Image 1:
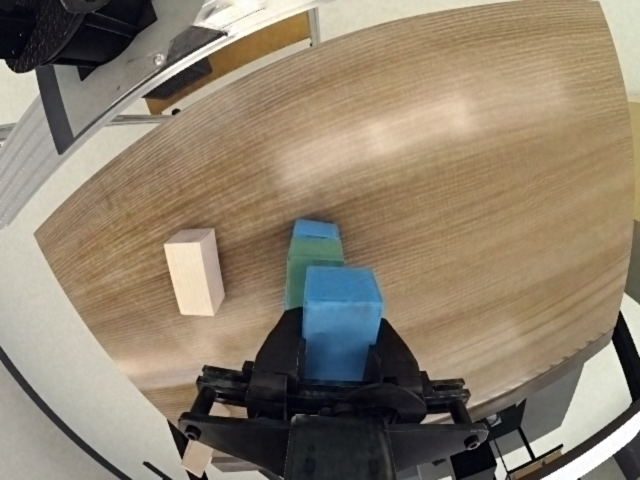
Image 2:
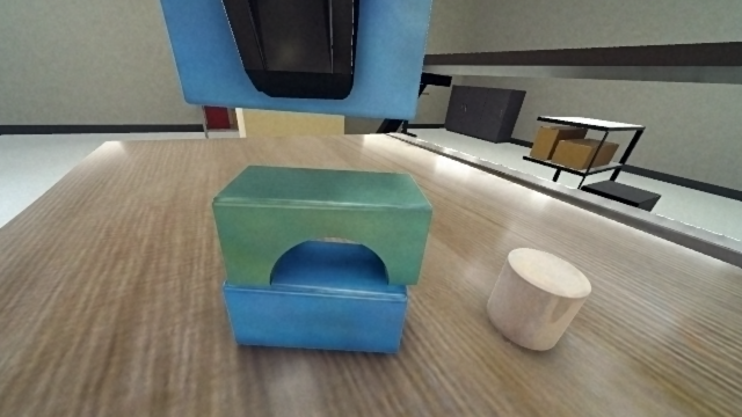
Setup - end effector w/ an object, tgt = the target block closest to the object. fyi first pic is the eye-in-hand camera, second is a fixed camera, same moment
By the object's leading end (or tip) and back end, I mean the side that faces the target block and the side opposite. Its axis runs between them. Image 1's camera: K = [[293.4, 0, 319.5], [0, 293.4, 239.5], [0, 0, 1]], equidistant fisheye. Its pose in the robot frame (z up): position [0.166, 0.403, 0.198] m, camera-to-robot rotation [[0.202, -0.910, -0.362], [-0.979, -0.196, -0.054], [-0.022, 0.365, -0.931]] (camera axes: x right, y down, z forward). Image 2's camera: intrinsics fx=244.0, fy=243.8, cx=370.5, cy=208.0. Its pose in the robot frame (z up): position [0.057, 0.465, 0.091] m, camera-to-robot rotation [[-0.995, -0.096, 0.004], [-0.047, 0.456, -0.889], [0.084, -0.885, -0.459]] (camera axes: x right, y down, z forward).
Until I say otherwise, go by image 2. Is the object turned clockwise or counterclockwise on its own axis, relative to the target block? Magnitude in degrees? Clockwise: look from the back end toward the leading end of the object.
0°
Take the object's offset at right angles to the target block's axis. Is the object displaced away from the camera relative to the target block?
Yes
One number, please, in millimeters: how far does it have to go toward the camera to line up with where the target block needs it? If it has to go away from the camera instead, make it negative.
+12 mm
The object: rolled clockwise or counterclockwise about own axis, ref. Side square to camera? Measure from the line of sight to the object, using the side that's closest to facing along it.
clockwise
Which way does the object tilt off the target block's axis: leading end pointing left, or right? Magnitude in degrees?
0°
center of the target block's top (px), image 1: [312, 307]
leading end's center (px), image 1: [334, 321]
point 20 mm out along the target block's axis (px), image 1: [310, 329]
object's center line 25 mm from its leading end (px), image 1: [334, 356]
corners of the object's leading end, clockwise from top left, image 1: [307, 263], [372, 268], [355, 366], [302, 363]
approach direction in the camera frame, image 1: [0.02, -0.37, 0.93]
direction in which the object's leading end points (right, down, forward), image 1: [0.03, -0.36, 0.93]
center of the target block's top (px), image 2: [330, 183]
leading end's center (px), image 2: [311, 107]
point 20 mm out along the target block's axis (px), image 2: [330, 119]
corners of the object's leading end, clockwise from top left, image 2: [181, 104], [229, 97], [396, 109], [414, 121]
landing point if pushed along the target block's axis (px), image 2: [313, 170]
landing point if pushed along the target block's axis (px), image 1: [333, 298]
